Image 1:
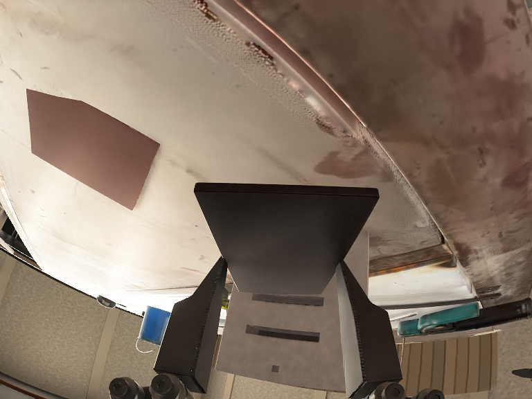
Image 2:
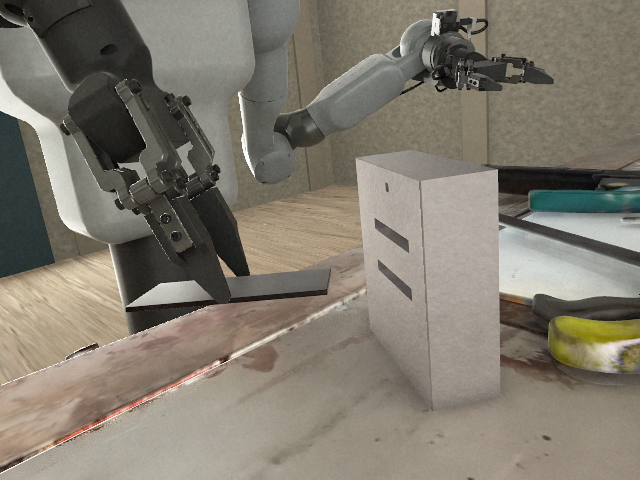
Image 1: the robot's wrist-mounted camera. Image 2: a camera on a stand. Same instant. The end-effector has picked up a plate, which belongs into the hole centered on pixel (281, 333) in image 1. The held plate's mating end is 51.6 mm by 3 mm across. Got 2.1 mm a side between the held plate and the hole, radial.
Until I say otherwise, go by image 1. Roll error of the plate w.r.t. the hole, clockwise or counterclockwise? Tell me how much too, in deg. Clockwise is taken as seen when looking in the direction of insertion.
7 deg counterclockwise

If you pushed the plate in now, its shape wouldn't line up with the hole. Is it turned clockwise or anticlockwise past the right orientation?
It's turned anticlockwise past it.

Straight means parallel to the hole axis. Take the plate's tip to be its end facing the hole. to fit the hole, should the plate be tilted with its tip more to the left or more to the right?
right

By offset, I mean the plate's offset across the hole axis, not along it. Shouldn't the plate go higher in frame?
No

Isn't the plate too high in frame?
Yes

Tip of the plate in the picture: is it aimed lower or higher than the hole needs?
higher

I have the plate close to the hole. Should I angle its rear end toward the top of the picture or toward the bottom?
Top

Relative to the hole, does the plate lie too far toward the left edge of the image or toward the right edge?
It lies too far toward the right edge.
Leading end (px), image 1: (280, 291)
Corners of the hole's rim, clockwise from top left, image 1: (246, 324), (320, 332), (318, 342), (245, 333)
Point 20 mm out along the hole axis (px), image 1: (274, 330)
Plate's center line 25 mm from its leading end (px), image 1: (280, 280)
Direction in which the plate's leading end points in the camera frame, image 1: [0.03, 0.55, 0.83]
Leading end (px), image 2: (329, 280)
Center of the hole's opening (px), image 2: (390, 234)
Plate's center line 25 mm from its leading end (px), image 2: (286, 284)
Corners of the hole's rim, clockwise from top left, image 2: (374, 217), (408, 240), (409, 253), (375, 228)
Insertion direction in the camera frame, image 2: [0.97, -0.16, 0.18]
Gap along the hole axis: 3.68 cm
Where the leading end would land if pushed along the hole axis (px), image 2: (390, 269)
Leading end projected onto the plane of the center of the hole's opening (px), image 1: (292, 304)

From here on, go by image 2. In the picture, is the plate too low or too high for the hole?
It's too low in the picture.
